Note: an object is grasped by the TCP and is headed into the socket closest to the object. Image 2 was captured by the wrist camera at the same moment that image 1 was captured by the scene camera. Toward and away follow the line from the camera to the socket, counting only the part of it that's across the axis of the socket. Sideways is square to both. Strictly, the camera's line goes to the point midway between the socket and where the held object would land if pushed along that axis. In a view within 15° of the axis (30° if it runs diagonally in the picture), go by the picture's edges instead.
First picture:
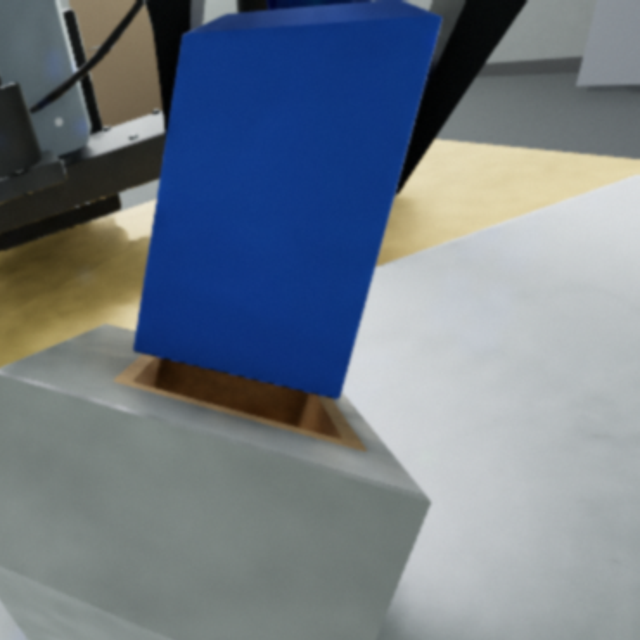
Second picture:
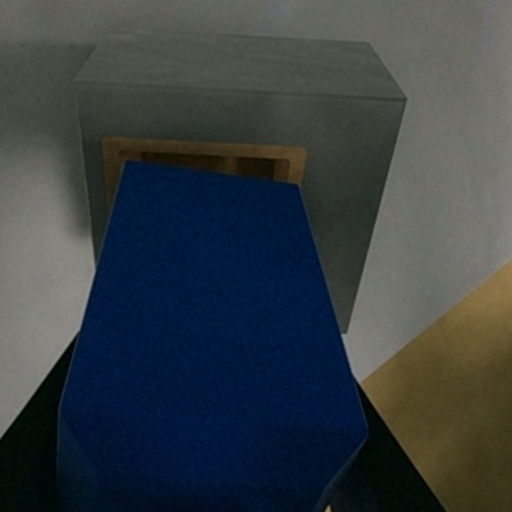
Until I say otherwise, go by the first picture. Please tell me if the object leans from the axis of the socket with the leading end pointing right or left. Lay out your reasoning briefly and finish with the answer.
Leading end at [240, 357]
50 mm back along its center line: [282, 159]
If it were straight, that would be at [293, 161]
The difference has a component of 11.5 px left
At about 4.38 px/mm, that's 11.5 / 4.38 = 2.6 mm
Its rear end leans asin(2.6 / 50) = 3° that way, so its leading end points right
Answer: right
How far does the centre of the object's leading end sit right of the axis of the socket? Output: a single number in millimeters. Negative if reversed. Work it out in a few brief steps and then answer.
Leading end at [240, 357], socket at [232, 384]
Gap along the axis ≈ 7.9 mm
Pushed straight in, it lands at [232, 384]
Its miss has a component of 0.2 px right
Scale that way ≈ 3.88 px/mm
Offset = 0.2 / 3.88 = 0.1 mm
Answer: 0.1
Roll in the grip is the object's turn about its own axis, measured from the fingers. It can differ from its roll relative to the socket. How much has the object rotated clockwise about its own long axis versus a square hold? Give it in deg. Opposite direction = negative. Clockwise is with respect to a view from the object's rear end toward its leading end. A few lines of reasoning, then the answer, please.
Across its leading end, its midline runs from [159, 339] to [335, 377]
Square in the fingers, that would run from [156, 341] to [334, 374]
So it's rolled about 9° clockwise
Answer: 9
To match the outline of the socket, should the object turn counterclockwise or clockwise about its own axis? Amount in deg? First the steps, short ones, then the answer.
Across its leading end, its midline runs from [159, 339] to [335, 377]
Matched to the socket, that would run from [156, 340] to [334, 375]
So it's rolled about 8° clockwise
Answer: counterclockwise, 8°
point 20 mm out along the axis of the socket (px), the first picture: [252, 313]
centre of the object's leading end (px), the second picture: [200, 239]
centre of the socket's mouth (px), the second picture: [202, 222]
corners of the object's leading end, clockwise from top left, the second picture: [124, 158], [300, 183], [262, 305], [111, 288]
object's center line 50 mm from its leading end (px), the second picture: [198, 396]
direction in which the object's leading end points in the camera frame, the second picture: [-0.04, -0.54, 0.84]
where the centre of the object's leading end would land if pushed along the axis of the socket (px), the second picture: [202, 222]
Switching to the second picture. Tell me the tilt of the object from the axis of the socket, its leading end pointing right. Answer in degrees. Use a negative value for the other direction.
-3
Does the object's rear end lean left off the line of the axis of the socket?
no
